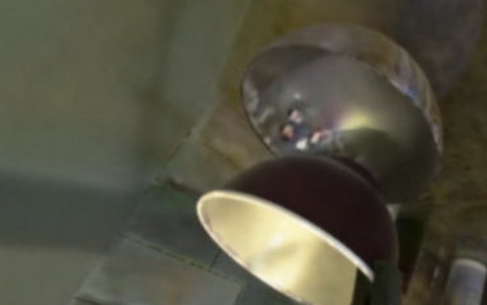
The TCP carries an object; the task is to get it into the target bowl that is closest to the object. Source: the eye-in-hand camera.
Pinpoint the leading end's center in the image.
[347, 187]

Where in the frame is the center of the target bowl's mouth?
[339, 147]

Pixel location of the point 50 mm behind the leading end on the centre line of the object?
[308, 246]

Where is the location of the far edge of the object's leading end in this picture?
[336, 205]

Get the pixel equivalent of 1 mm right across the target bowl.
1.7

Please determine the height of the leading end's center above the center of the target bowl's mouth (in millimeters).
10.9 mm

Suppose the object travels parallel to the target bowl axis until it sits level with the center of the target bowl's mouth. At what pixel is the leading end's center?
[352, 174]

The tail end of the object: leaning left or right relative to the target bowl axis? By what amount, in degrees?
Left, 8°

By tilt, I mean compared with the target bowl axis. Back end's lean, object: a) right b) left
b

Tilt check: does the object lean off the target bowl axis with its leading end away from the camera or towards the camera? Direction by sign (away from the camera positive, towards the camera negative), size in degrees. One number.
8

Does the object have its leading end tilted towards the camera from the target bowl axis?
No

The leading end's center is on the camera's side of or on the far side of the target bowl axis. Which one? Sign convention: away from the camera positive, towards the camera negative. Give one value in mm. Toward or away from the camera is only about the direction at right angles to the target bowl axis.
20.7
